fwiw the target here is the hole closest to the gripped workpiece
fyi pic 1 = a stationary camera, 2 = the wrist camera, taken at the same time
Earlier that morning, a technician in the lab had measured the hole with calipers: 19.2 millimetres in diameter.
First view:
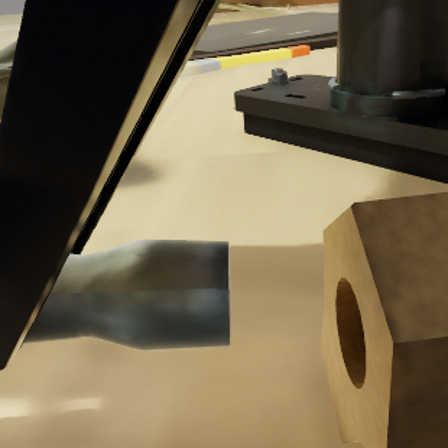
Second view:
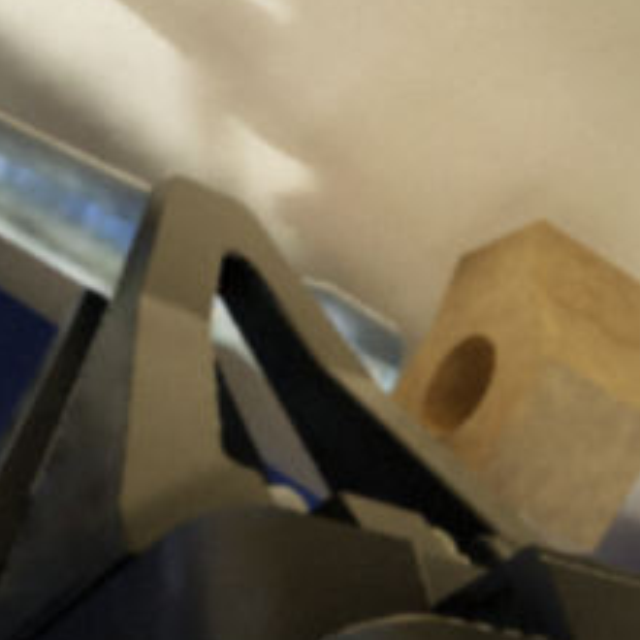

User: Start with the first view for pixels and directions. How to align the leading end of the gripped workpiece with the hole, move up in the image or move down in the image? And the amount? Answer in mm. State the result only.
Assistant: down, 9 mm
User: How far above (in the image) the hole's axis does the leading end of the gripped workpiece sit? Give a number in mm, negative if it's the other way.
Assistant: 9
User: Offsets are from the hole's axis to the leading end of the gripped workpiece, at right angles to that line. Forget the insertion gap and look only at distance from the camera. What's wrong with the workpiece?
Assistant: Too close to the camera.
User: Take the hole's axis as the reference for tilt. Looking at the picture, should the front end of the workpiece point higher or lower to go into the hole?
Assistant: higher
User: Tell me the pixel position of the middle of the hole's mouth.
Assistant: [349, 332]
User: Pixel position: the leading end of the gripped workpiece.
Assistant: [229, 293]
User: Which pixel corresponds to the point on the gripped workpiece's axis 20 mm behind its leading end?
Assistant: [103, 295]
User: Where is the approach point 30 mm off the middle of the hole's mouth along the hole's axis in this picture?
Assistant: [176, 354]
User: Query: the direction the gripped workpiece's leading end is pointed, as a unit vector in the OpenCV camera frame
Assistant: [1.00, -0.02, 0.05]
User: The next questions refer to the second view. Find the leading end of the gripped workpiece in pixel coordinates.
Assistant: [367, 372]
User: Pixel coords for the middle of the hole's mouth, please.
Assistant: [457, 384]
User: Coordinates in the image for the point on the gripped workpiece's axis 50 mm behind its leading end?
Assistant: [93, 223]
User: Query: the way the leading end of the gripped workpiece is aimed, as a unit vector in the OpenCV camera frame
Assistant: [0.79, 0.46, 0.41]
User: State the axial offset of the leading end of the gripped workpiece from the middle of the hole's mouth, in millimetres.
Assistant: 20 mm
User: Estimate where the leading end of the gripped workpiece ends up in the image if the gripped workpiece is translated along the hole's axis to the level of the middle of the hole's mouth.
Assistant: [464, 426]
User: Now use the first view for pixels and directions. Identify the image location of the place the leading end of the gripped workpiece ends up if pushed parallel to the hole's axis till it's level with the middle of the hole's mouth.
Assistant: [349, 279]
